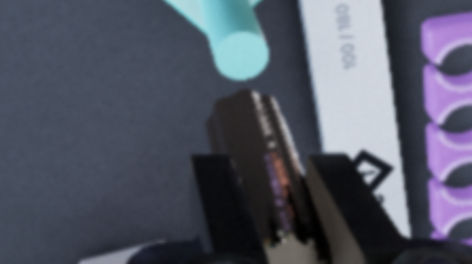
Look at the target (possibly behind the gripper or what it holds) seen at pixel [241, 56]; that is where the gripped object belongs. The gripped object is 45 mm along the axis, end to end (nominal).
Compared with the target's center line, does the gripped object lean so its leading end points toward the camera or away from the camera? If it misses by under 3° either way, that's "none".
none
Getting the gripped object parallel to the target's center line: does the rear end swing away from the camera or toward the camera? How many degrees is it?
Away, 2°
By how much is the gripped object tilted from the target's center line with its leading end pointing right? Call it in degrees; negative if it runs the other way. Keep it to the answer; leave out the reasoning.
0
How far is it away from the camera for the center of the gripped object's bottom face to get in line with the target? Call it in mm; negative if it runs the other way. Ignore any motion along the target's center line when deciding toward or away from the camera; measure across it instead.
-0.4
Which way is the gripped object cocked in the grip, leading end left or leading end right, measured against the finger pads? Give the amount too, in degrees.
0°
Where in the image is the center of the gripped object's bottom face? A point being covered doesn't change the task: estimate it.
[244, 123]
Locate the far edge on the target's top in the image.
[248, 78]
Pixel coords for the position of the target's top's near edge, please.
[234, 32]
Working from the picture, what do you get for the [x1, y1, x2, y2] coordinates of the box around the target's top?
[214, 31, 268, 79]
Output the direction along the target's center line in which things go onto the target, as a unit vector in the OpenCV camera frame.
[-0.01, -0.36, 0.93]
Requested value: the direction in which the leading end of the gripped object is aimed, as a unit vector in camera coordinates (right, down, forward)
[0.00, -0.33, 0.94]
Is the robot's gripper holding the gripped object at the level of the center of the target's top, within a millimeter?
No
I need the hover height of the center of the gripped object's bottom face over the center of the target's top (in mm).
25.0 mm
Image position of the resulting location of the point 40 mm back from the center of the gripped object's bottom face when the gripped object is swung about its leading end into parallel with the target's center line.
[286, 261]
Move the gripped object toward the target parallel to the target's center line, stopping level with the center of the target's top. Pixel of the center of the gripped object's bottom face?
[226, 62]
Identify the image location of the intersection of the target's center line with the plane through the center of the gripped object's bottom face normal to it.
[262, 117]
